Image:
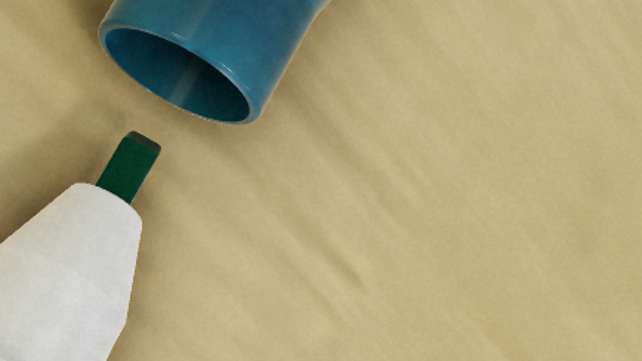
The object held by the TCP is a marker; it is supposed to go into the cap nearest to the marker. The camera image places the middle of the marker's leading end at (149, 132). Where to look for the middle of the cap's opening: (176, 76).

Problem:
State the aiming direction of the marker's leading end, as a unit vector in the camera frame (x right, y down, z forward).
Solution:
[0.49, -0.85, 0.20]

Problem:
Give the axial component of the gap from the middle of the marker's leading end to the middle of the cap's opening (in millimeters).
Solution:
3 mm

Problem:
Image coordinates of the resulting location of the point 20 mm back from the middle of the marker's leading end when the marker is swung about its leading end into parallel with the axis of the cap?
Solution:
(31, 340)

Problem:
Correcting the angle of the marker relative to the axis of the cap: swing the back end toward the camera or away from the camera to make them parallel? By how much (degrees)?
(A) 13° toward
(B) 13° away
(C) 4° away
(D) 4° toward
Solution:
C

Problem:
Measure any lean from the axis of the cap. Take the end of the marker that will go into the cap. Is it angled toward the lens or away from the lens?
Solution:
Away from the lens

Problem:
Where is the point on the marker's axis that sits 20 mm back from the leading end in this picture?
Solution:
(31, 336)

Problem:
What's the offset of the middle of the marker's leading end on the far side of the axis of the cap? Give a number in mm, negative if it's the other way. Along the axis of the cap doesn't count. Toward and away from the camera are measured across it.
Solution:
+6

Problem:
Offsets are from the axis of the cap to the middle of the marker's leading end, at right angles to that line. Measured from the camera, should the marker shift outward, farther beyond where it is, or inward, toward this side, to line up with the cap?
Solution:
Inward
